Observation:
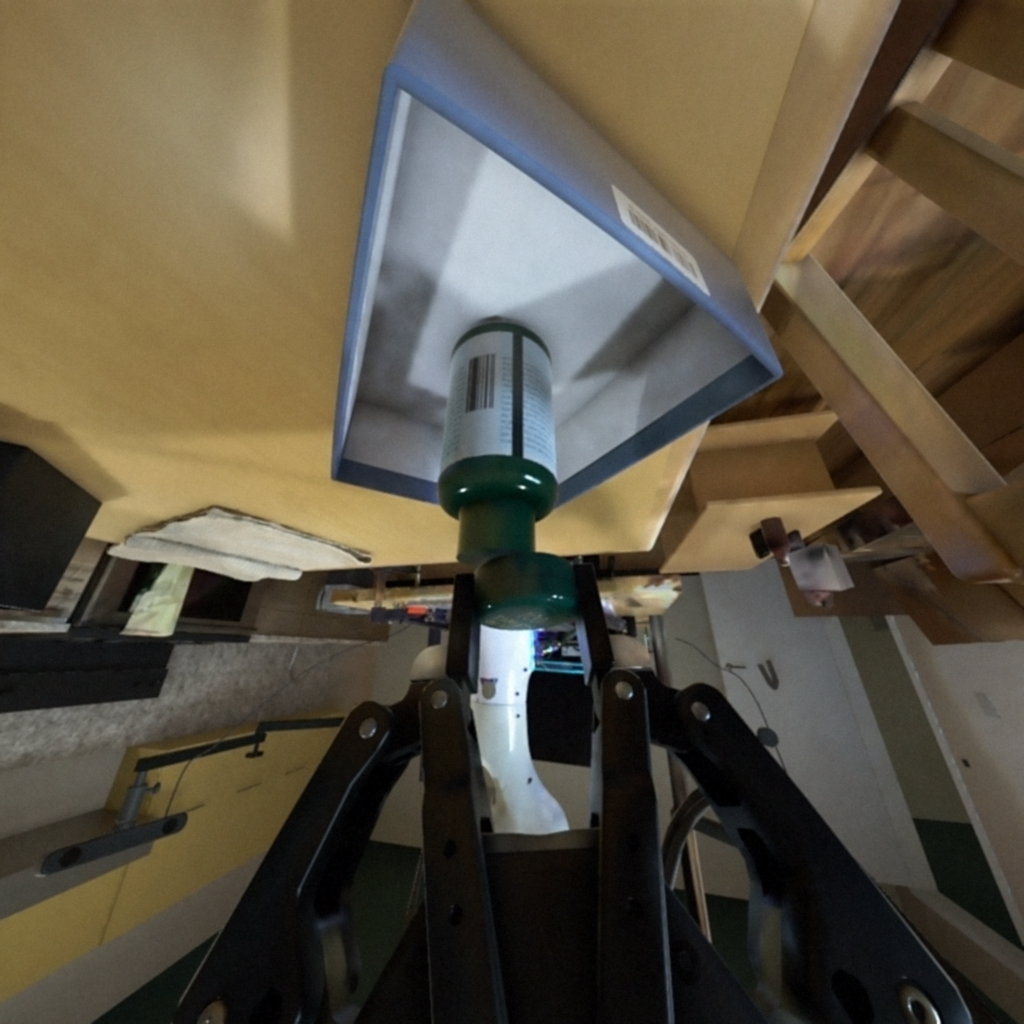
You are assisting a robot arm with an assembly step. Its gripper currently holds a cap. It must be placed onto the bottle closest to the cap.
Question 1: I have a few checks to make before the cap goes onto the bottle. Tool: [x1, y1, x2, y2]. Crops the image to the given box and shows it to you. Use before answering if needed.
[380, 450, 630, 700]
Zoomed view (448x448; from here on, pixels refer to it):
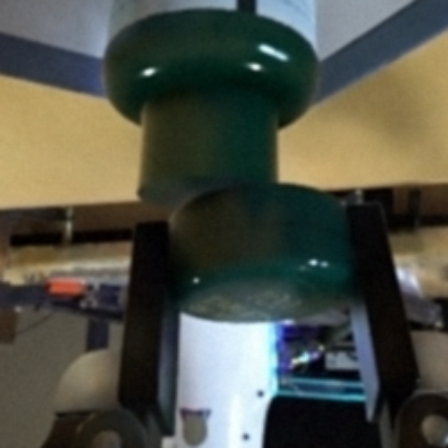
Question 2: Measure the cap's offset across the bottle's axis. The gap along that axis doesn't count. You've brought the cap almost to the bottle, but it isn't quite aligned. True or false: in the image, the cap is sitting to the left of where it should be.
False
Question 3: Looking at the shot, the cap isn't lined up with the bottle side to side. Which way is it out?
Right
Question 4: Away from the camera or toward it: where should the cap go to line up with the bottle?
Toward it
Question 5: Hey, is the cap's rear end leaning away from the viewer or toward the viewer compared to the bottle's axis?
Toward
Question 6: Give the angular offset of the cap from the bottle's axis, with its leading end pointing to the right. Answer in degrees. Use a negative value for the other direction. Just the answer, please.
-3.4
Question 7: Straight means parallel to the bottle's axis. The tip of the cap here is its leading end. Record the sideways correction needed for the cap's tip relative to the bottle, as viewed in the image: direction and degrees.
Right, 3.4°
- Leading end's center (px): (257, 220)
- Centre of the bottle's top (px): (208, 196)
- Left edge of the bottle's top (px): (136, 196)
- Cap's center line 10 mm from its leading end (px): (261, 264)
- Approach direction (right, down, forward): [0.01, -0.92, 0.39]
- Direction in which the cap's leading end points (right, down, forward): [-0.05, -0.83, 0.55]
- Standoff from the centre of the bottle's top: 4.0 mm
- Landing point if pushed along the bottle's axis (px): (257, 203)
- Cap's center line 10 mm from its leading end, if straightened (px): (257, 266)
